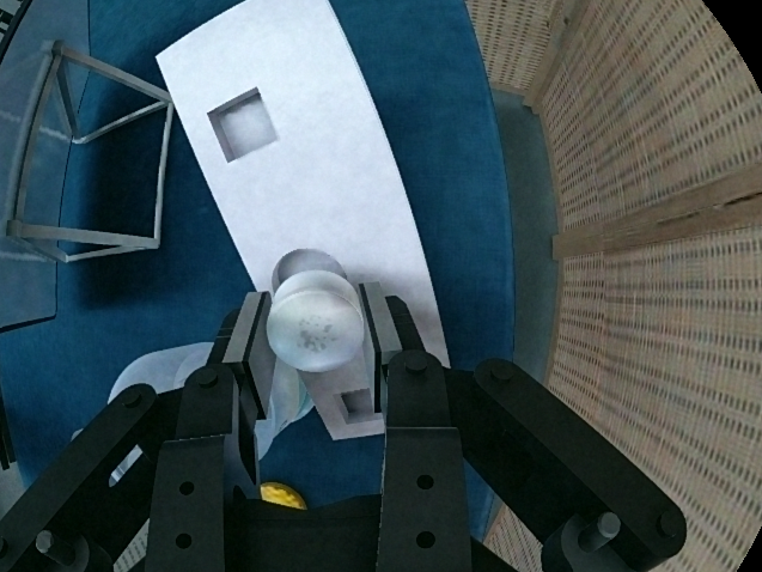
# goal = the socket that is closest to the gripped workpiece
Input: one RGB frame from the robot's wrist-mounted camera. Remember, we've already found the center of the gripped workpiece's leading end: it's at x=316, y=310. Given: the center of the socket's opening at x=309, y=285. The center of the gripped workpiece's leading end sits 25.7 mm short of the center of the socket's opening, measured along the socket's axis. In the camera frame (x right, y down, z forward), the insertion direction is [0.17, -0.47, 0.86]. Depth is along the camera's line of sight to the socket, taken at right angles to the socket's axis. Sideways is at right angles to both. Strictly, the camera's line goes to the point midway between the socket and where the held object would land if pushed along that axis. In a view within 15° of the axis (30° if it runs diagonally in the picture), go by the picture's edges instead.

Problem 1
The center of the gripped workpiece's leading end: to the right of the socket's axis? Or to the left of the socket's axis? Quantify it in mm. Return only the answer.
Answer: Right, 6.2 mm
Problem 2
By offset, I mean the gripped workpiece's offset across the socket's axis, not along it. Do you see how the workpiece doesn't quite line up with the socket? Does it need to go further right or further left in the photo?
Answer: It needs to go further left.
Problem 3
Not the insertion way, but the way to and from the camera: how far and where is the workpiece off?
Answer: 5.6 mm too close to the camera
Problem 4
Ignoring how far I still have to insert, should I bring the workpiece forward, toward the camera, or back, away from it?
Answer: I should bring it back.
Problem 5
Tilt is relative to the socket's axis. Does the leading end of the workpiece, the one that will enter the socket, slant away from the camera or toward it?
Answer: away
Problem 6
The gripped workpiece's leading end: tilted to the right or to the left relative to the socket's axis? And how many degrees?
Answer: Left, 9°
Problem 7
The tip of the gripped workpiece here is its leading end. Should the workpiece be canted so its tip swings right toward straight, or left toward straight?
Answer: Right
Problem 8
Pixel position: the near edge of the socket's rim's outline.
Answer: x=323, y=252
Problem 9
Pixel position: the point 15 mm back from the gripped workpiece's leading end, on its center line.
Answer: x=315, y=334
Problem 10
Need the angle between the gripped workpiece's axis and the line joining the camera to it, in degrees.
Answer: 29°
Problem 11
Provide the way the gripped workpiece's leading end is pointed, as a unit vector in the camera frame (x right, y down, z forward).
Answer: [0.01, -0.48, 0.88]
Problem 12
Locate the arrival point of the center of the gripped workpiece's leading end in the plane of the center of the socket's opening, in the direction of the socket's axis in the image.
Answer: x=328, y=280
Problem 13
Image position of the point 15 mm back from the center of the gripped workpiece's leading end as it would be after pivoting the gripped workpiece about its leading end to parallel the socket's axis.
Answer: x=307, y=334
